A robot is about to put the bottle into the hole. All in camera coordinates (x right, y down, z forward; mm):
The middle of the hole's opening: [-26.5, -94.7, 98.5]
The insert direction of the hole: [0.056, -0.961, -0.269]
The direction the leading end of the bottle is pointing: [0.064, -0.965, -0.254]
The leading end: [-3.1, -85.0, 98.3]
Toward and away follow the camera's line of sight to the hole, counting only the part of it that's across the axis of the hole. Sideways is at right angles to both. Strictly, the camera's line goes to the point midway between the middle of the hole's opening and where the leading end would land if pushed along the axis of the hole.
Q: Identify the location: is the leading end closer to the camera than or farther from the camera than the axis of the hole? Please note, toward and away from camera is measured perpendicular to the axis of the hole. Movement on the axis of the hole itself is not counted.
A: Closer
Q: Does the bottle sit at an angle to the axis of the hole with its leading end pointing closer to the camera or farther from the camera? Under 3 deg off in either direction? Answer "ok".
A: ok
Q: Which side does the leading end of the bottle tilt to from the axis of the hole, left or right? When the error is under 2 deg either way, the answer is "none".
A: none
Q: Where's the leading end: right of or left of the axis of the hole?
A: Right
